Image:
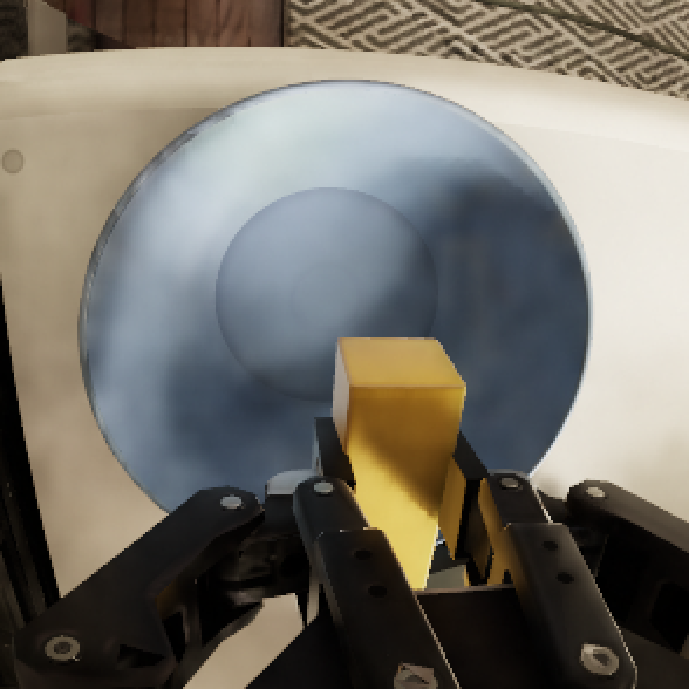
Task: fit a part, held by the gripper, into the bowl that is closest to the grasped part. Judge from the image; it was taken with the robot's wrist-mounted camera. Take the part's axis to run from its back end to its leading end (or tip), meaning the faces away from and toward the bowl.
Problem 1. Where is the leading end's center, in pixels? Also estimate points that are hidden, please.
(373, 466)

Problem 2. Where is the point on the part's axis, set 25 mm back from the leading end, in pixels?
(388, 521)

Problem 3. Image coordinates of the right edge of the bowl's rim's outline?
(587, 287)

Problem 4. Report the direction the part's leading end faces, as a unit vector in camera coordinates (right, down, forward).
[-0.02, -0.42, 0.91]

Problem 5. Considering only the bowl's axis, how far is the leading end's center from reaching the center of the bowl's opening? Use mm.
25 mm

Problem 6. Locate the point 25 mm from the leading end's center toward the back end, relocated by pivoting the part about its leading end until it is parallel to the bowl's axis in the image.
(388, 518)

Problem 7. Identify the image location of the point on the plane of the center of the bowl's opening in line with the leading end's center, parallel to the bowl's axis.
(361, 424)

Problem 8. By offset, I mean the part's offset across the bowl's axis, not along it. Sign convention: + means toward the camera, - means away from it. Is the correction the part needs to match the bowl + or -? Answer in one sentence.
The correction is +.

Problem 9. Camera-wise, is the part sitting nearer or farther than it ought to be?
farther

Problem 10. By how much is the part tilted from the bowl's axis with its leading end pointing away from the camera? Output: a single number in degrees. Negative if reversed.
-2.0

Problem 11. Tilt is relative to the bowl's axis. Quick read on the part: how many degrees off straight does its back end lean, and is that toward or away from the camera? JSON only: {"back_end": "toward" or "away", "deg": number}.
{"back_end": "away", "deg": 2.0}
